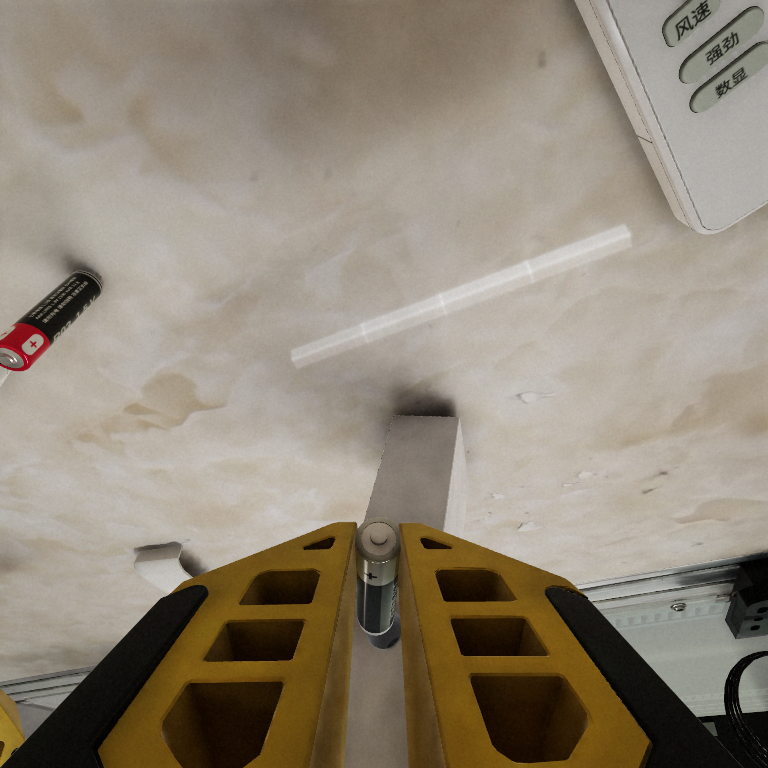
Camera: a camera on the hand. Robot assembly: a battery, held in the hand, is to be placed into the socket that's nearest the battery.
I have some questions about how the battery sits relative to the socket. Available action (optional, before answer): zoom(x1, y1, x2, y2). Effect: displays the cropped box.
zoom(290, 540, 450, 700)
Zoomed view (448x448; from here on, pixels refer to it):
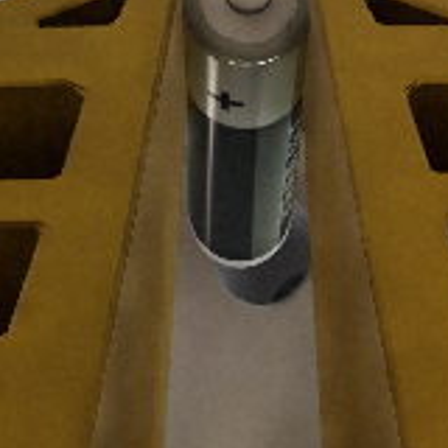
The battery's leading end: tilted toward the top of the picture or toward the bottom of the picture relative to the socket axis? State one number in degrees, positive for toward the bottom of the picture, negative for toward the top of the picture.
0.4
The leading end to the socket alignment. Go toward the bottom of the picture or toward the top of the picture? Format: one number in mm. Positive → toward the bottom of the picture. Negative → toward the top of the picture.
-2
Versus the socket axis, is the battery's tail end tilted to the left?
no
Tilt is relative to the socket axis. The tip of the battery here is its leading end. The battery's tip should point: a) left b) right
b
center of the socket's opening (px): (264, 248)
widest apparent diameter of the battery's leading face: 111 px
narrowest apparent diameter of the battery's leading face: 102 px
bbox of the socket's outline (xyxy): [215, 194, 312, 305]
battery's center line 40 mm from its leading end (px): (247, 13)
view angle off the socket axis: 21.1 deg
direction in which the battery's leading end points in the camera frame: [-0.03, 0.75, 0.67]
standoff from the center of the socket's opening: 16 mm
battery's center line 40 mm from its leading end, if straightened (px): (120, 23)
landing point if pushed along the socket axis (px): (274, 268)
